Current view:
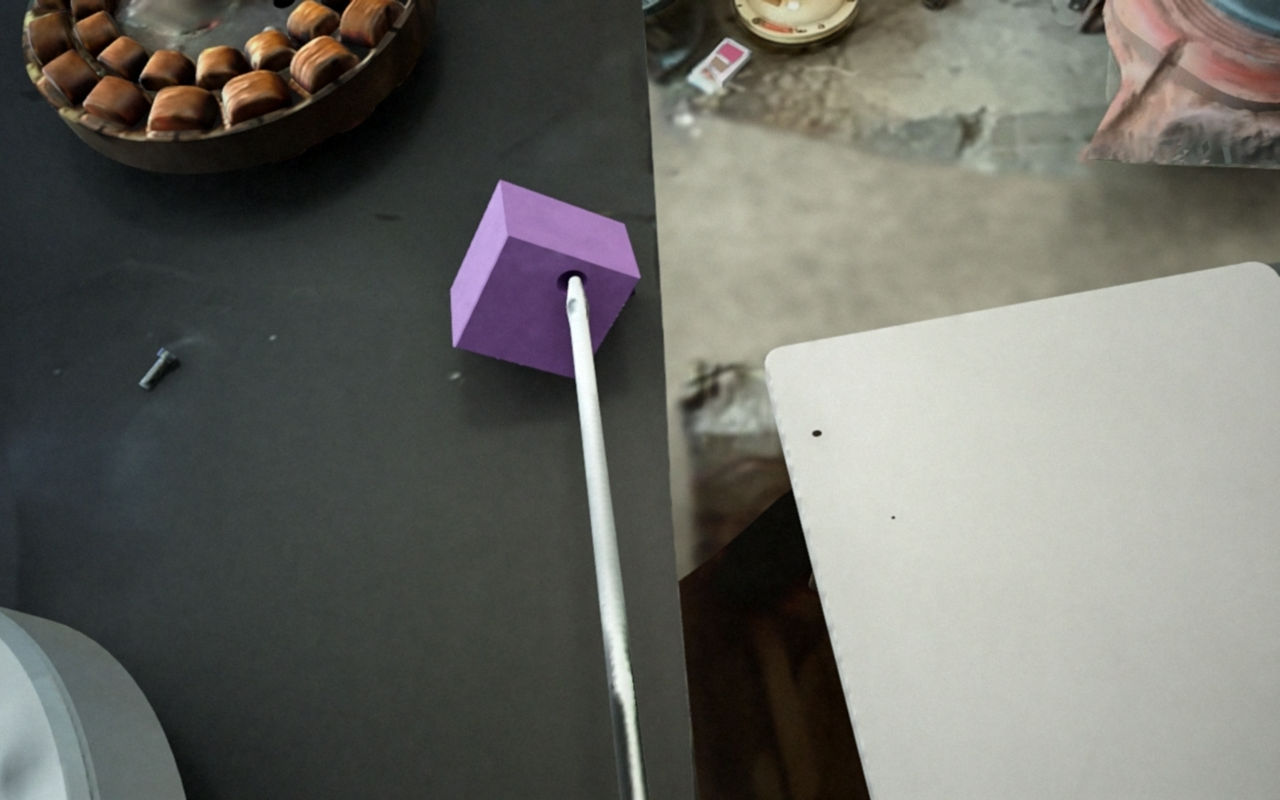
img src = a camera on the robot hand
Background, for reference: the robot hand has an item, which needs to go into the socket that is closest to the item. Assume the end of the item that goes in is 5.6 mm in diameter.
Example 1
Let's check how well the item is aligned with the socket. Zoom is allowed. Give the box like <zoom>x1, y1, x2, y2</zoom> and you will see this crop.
<zoom>490, 220, 630, 360</zoom>
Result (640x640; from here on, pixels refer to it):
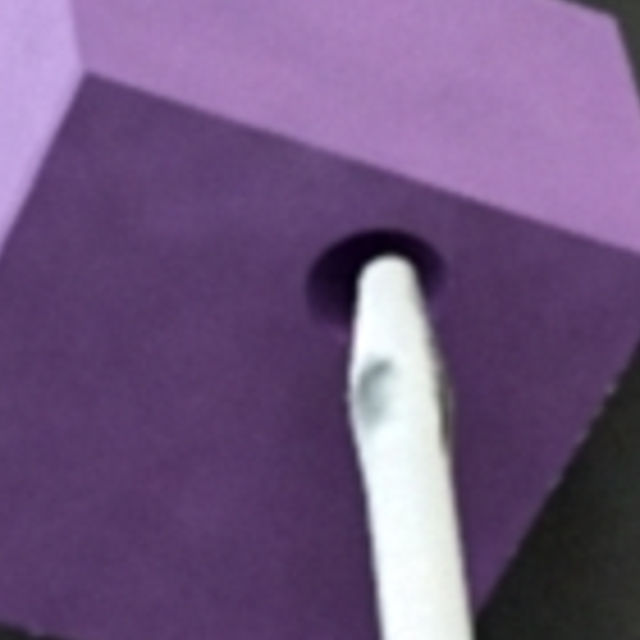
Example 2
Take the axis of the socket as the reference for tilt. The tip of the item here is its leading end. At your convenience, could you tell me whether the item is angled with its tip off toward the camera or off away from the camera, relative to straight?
Away
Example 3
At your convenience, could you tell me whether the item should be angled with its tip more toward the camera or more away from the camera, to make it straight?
Toward
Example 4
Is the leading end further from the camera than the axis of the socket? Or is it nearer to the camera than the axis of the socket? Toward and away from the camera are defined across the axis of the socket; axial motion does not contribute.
Nearer
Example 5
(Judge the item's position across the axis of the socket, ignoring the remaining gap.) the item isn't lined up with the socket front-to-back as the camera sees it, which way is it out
forward, toward the camera
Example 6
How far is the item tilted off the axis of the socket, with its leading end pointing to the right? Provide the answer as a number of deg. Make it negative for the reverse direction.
3
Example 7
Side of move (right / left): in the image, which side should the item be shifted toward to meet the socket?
Left
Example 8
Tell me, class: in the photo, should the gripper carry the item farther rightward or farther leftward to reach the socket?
It should carry it farther leftward.
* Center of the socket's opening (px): (377, 288)
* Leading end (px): (389, 280)
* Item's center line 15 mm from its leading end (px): (407, 436)
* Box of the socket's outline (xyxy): [303, 228, 450, 347]
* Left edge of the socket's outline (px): (304, 303)
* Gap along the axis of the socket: 4.1 mm
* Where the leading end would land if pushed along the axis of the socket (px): (380, 239)
